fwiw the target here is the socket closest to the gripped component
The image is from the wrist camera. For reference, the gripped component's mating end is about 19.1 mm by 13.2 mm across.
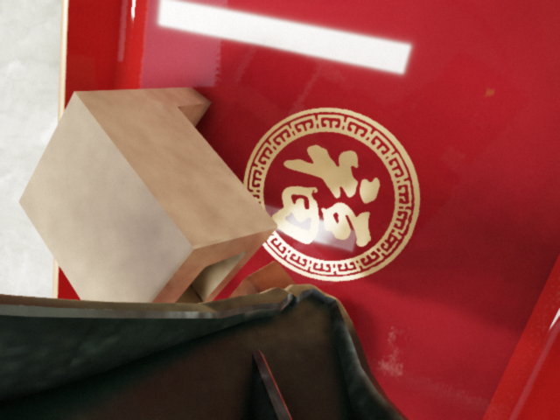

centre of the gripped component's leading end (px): (241, 286)
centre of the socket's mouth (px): (205, 284)
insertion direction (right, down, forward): [-0.63, -0.73, 0.28]
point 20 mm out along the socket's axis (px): (256, 353)
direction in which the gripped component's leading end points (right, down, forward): [-0.62, -0.70, 0.35]
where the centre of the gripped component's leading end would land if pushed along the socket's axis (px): (232, 274)
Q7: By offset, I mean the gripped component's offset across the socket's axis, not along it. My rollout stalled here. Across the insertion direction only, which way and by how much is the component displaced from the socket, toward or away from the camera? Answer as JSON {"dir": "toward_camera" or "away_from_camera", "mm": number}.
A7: {"dir": "away_from_camera", "mm": 8}
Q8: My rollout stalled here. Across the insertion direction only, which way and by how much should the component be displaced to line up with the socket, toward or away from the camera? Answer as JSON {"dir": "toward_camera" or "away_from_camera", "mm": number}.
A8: {"dir": "toward_camera", "mm": 8}
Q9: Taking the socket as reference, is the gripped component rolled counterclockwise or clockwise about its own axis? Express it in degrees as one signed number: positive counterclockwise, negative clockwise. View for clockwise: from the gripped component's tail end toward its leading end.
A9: 0
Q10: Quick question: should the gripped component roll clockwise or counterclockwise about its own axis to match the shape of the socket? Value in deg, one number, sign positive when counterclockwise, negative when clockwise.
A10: 0
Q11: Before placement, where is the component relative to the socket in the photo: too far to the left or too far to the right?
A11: It's too far to the right.
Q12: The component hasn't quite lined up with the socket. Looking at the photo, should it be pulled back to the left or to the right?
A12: It should be pulled back to the left.
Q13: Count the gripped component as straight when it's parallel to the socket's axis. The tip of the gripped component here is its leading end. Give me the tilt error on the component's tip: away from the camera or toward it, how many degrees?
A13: Away from the camera, 4°
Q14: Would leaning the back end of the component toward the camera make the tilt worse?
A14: Yes
